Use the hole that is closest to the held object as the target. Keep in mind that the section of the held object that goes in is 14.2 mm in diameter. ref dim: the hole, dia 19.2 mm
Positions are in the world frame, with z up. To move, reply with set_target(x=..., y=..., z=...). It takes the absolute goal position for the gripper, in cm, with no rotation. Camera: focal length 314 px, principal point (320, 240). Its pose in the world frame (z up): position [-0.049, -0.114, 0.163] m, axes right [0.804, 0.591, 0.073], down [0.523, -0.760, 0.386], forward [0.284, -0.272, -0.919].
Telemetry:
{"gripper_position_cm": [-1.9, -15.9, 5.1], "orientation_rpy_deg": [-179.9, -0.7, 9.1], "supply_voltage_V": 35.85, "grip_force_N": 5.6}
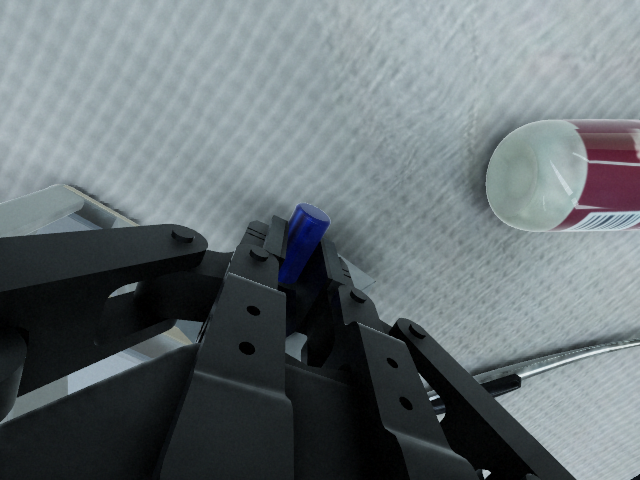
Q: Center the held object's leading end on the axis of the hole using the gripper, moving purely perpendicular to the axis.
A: set_target(x=-1.7, y=-15.9, z=5.1)

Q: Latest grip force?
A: 5.6 N
